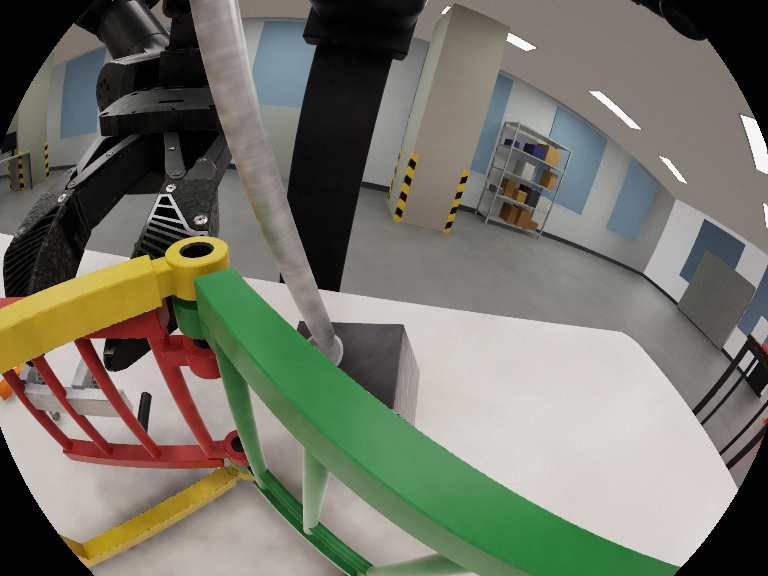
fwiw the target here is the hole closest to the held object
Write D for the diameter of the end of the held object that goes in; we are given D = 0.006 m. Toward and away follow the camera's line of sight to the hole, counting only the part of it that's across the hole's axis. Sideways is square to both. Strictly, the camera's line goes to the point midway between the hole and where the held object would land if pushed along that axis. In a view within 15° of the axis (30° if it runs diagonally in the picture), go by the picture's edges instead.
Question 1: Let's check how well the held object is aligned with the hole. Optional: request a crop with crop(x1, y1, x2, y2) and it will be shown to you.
crop(230, 250, 370, 390)
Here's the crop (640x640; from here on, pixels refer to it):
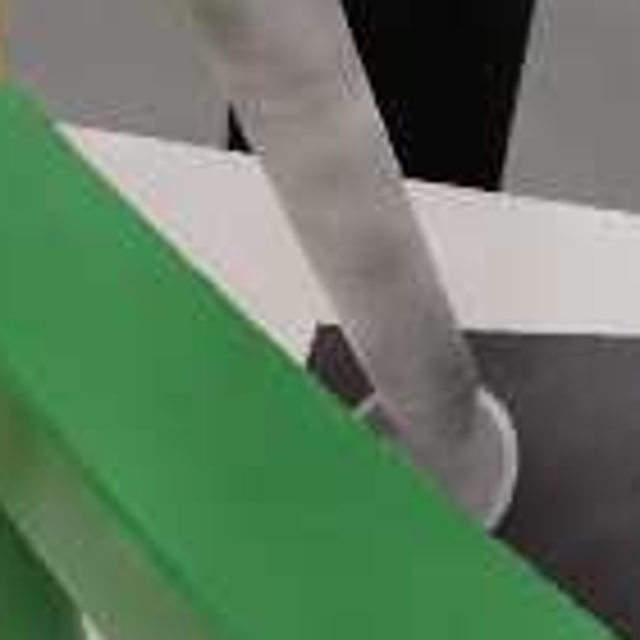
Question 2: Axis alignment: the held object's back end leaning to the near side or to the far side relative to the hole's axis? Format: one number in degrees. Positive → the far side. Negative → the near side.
-3
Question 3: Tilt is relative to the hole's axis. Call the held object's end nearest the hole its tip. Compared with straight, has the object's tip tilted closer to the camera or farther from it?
Farther from the camera.
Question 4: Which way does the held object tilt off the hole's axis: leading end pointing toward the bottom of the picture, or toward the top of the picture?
down
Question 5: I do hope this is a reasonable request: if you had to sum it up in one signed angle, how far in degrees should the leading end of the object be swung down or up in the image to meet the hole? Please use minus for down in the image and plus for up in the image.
+10°
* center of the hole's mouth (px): (417, 470)
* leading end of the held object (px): (448, 427)
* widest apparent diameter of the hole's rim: 186 px
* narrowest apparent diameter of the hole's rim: 159 px
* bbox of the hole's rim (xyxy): [333, 385, 505, 560]
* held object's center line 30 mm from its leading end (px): (301, 96)
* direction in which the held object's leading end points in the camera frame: [0.06, 0.64, 0.77]
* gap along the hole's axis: 0.09 cm
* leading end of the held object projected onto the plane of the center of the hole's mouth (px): (454, 433)
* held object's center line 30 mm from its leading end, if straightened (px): (198, 152)
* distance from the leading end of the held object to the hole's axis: 0.34 cm
